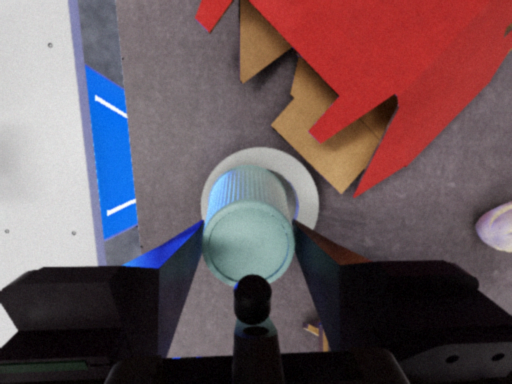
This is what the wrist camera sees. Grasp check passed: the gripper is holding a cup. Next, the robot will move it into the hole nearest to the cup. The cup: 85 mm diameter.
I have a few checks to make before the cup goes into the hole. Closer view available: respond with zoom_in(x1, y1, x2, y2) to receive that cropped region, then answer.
zoom_in(160, 110, 360, 310)
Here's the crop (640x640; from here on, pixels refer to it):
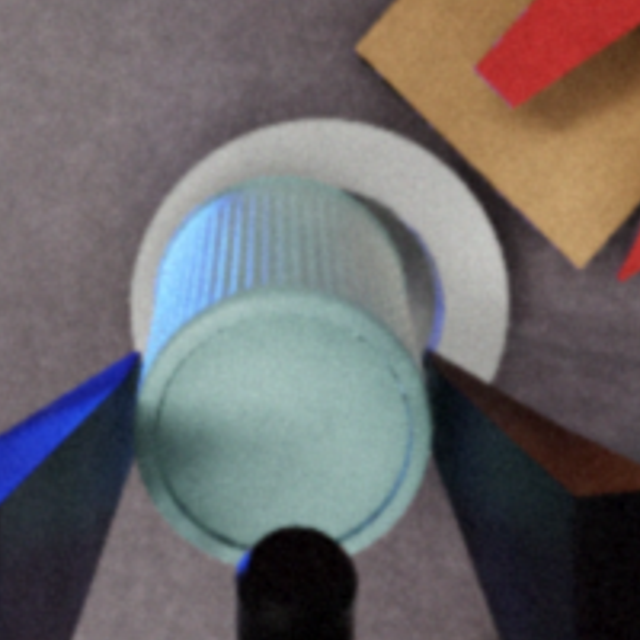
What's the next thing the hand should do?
Tilt the cup's back end 3.7° up in the image, pivoting on its leading end. Move the cup 14.0 mm right and 4.9 mm down in the image. Then guide it straight in.
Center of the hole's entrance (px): x=321, y=311
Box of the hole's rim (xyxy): [197, 187, 444, 431]
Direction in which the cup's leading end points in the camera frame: [-0.04, -0.18, 0.98]
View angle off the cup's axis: 13.6°
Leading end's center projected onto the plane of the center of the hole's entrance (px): x=281, y=298
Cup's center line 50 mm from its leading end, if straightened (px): x=281, y=333
